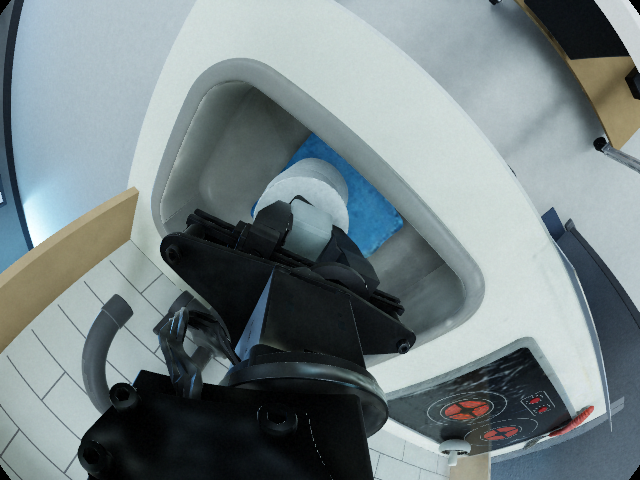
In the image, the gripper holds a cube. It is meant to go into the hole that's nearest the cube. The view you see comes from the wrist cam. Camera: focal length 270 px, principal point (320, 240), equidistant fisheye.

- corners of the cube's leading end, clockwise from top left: (294, 196), (333, 214), (315, 245), (278, 229)
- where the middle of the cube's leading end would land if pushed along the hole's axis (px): (305, 220)
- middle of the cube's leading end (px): (305, 222)
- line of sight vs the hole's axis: 19.8°

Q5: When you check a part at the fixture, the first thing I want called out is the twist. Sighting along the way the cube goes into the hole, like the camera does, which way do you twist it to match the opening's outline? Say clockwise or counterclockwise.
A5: clockwise
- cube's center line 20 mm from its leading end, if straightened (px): (305, 235)

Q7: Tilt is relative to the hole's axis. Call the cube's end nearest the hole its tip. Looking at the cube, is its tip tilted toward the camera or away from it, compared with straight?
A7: toward

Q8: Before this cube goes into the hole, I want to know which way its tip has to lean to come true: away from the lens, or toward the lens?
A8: Away from the lens
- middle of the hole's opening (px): (300, 224)
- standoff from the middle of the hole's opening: 3 mm

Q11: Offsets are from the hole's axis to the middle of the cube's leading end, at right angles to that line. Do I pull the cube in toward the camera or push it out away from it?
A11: Push it out away from the camera, 2 mm.

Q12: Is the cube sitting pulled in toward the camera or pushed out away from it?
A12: Pulled in toward the camera, 2 mm.

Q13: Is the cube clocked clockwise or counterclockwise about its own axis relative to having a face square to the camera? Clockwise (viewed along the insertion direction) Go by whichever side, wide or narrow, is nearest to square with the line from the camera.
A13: clockwise

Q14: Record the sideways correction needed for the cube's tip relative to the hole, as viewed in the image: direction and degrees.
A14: Left, 6.3°
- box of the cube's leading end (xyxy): [278, 196, 333, 245]
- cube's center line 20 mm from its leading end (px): (301, 241)
